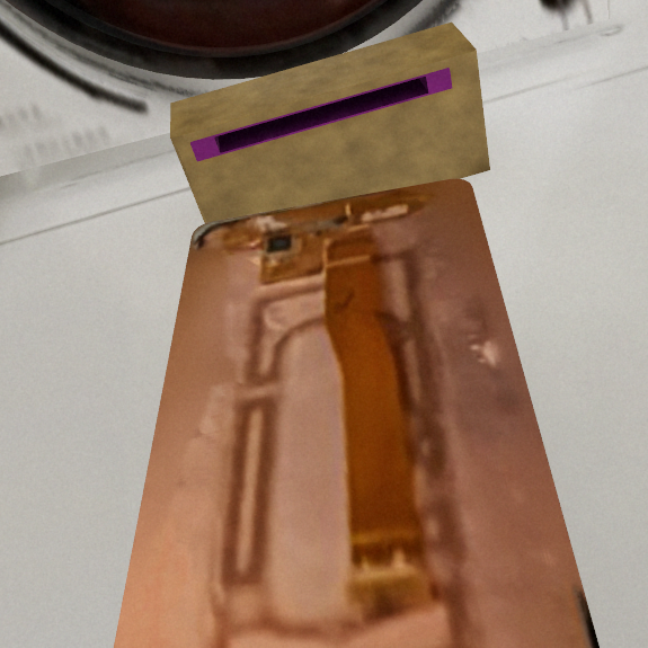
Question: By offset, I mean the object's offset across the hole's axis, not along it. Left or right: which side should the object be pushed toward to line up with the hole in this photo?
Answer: right
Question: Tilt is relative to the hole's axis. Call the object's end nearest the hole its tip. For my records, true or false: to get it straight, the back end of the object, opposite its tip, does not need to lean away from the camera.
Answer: True
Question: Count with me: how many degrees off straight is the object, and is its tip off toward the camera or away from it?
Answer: 2 degrees, toward the camera.
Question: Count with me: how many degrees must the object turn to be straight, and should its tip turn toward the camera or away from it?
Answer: 2 degrees, away from the camera.
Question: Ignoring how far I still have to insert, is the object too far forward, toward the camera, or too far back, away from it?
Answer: It's too far forward.
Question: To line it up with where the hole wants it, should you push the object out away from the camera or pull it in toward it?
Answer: Push out
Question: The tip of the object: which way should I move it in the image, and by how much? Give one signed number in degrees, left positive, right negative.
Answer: 9°
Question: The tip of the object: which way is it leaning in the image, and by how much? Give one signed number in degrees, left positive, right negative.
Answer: -9°
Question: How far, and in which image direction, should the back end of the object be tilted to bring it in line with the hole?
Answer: 9° to the right
